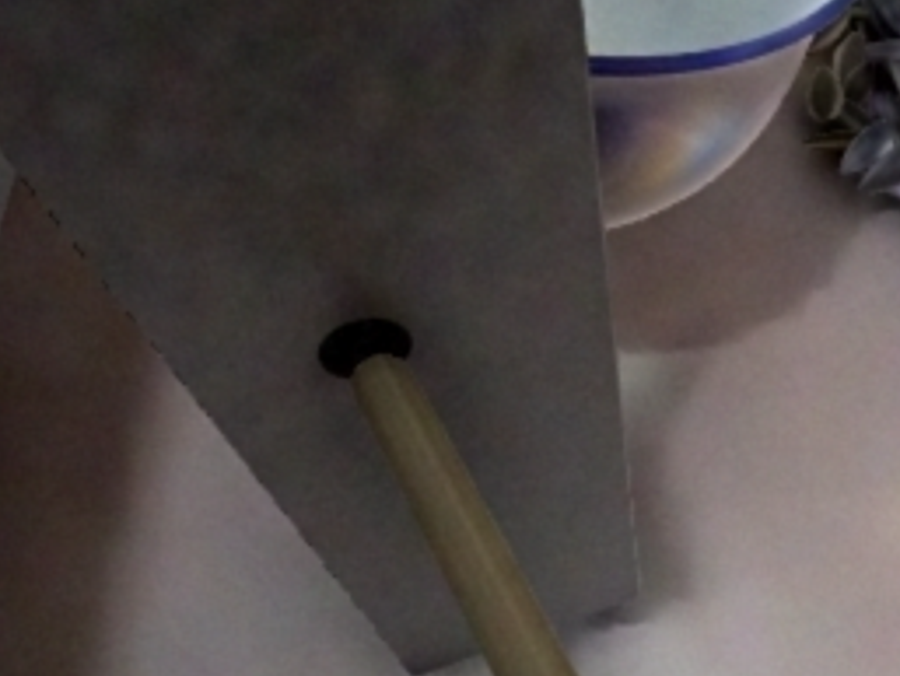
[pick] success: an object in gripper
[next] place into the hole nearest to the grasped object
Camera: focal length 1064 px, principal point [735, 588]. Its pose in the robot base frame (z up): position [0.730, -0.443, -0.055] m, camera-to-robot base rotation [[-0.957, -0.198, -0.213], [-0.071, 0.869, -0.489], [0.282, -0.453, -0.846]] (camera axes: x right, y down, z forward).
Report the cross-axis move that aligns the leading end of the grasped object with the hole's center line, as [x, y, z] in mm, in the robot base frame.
[0.3, 0.1, 0.6]
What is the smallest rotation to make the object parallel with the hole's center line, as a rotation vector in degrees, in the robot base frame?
[1, 1, -8]
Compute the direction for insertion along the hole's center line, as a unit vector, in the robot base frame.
[0.46, -0.89, 0.00]
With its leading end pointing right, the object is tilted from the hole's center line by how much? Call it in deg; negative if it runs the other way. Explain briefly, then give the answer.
Leading end at [374, 367]
20 mm back along its center line: [469, 550]
If it were straight, that would be at [438, 557]
The difference has a component of 32.4 px right
At about 12.18 px/mm, that's 32.4 / 12.18 = 2.7 mm
Its rear end leans asin(2.7 / 20) = 8° that way, so its leading end points left
Answer: -8
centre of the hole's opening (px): [365, 349]
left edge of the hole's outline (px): [323, 360]
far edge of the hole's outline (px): [374, 373]
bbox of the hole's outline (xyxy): [322, 321, 407, 376]
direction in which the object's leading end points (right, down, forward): [-0.49, -0.83, 0.26]
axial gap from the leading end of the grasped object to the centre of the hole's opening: 1.6 mm
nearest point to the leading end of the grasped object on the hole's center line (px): [370, 363]
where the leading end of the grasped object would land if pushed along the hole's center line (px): [369, 353]
